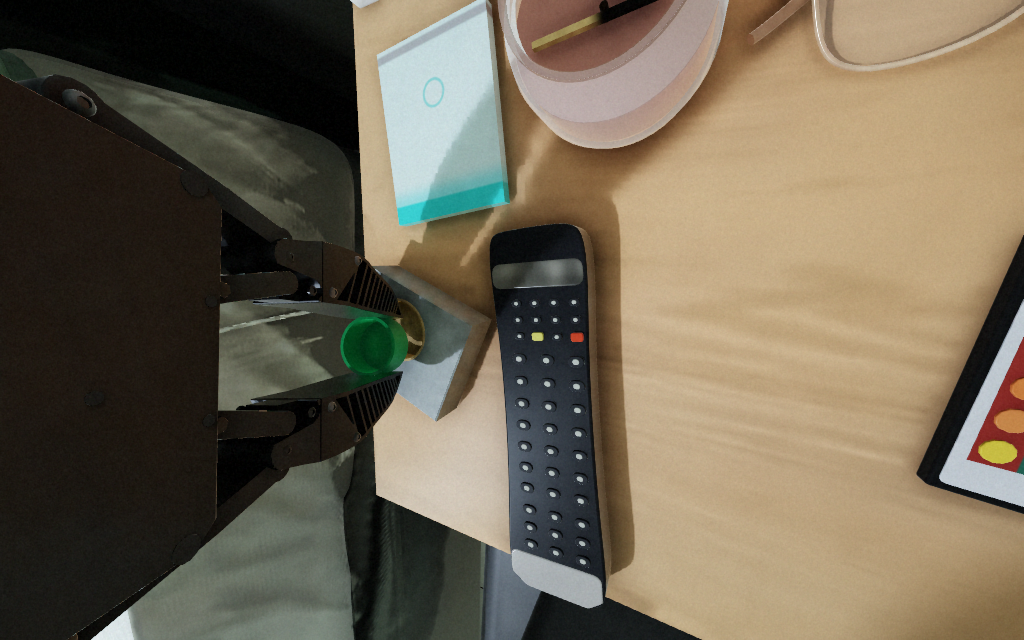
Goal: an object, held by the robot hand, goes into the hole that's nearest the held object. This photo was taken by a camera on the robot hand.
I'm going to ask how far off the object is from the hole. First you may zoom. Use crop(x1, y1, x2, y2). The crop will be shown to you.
crop(310, 260, 470, 420)
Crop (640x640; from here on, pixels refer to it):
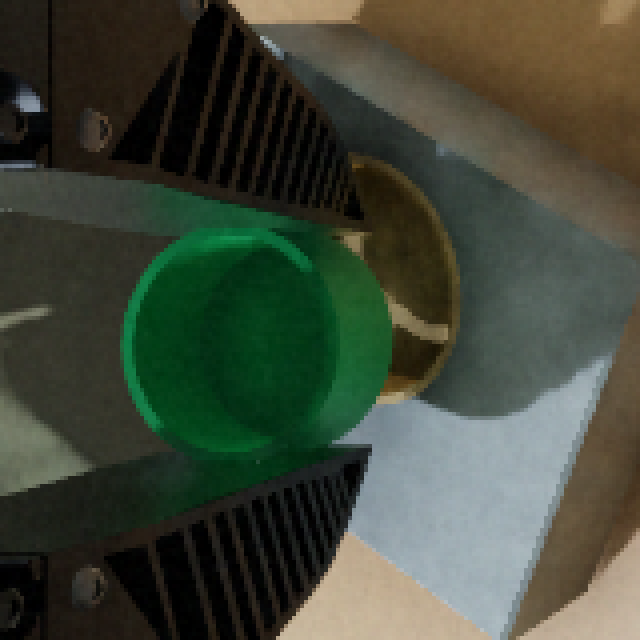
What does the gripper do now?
Tilt the object's back end 8 deg toward the bottom of the picture and 17 deg to the far side, pivoting on its leading end. Move the object 6 mm toward the top of the picture and 8 mm to the near side. Then slide it straight in.
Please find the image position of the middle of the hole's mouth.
(359, 280)
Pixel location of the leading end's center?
(295, 340)
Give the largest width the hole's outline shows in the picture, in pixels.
237
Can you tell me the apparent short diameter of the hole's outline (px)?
175
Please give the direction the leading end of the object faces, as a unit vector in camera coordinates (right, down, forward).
[0.19, 0.04, 0.98]
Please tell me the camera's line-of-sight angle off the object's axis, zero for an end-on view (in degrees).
32
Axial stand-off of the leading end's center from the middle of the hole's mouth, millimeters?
6 mm
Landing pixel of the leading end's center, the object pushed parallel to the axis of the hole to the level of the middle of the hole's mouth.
(327, 331)
